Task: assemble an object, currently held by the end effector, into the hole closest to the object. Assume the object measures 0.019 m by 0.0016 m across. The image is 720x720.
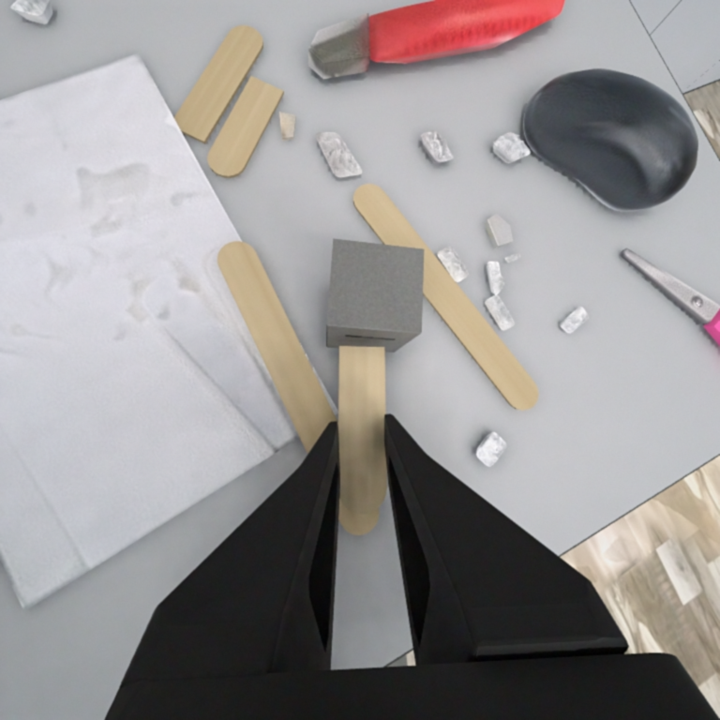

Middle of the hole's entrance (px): (370, 337)
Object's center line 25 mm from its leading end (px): (362, 407)
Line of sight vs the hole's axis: 77°
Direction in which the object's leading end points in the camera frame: [0.00, -0.98, 0.17]
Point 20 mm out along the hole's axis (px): (367, 386)
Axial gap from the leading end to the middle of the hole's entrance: 0.0036 m
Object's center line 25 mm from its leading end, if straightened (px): (358, 407)
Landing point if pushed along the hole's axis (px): (362, 338)

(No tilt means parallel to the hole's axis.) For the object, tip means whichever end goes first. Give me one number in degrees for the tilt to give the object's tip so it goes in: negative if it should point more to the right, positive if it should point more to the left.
-4°

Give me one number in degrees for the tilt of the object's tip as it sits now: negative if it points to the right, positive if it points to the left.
+4°

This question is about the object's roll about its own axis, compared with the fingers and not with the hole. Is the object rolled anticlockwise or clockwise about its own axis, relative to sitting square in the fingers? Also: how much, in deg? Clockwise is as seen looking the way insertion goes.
7° clockwise

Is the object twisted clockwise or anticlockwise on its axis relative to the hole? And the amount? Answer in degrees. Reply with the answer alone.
1° clockwise
